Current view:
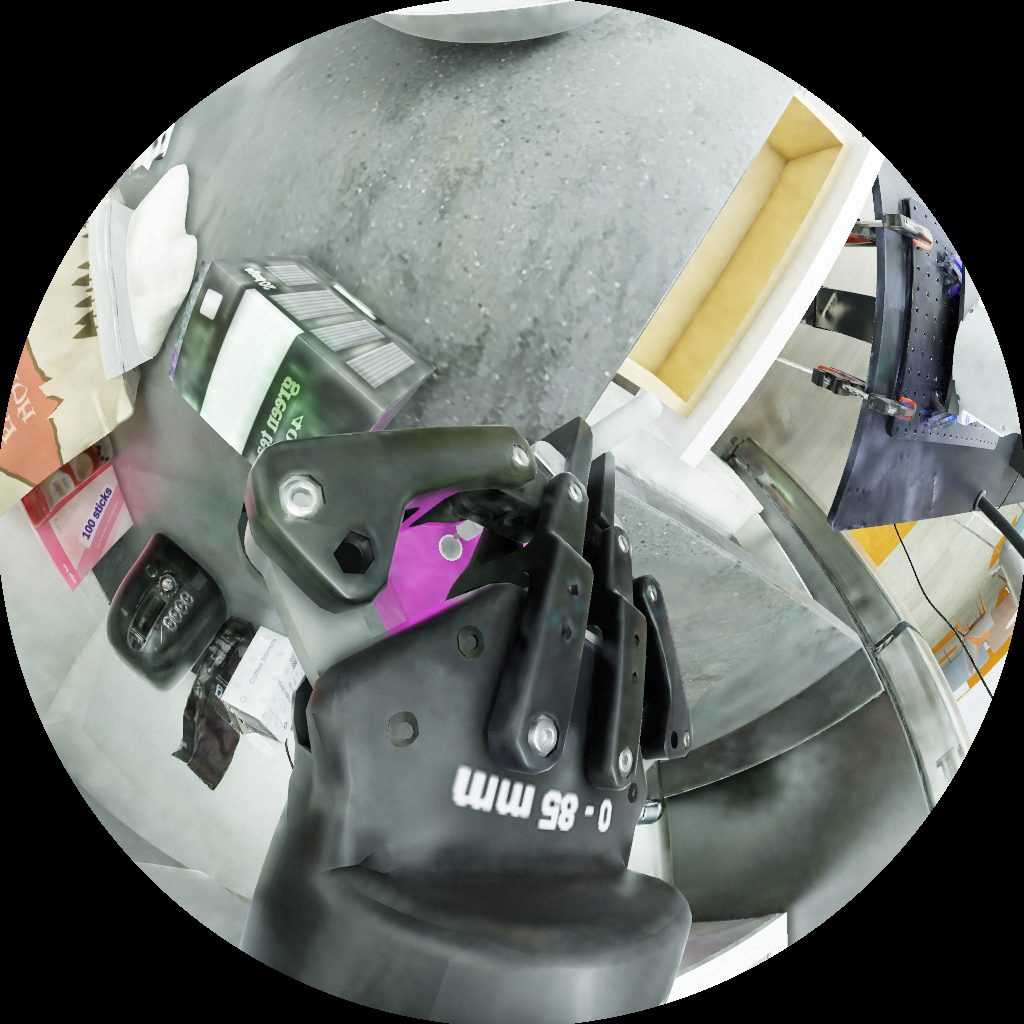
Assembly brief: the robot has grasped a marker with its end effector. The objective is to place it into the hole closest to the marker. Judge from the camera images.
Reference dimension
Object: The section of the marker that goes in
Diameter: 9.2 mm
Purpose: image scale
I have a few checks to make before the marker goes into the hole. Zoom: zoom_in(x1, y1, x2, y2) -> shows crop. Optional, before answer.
zoom_in(400, 510, 500, 610)
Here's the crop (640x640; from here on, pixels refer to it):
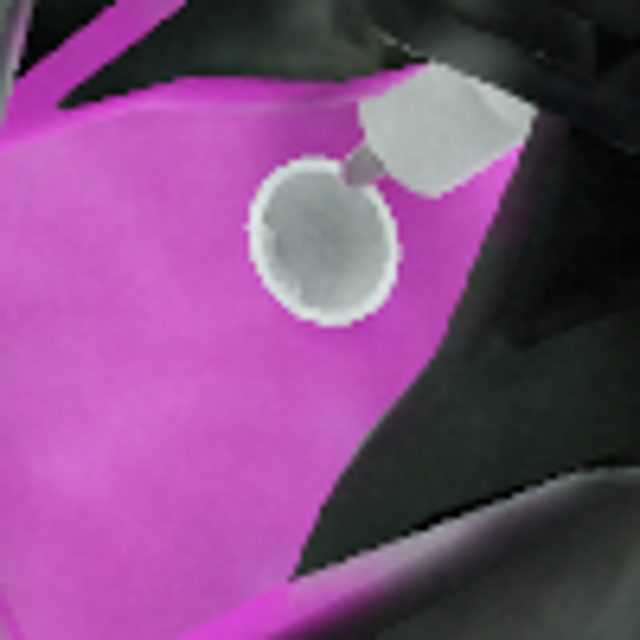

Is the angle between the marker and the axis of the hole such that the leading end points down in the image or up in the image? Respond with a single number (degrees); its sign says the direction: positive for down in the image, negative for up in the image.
6

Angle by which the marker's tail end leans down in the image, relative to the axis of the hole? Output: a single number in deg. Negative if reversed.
-6

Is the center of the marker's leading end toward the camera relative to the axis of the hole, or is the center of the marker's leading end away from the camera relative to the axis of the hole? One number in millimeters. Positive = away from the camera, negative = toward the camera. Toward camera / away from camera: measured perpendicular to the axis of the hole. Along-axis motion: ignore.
-3.0

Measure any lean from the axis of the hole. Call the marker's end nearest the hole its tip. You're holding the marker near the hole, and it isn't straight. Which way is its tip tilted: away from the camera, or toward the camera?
toward

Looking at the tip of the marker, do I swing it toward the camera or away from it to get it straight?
Away
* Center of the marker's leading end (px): (346, 179)
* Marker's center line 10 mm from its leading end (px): (440, 114)
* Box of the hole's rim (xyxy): [259, 169, 388, 312]
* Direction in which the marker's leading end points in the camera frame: [-0.73, 0.48, 0.48]
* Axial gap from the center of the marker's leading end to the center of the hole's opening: 10.9 mm
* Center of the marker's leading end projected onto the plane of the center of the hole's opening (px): (275, 215)
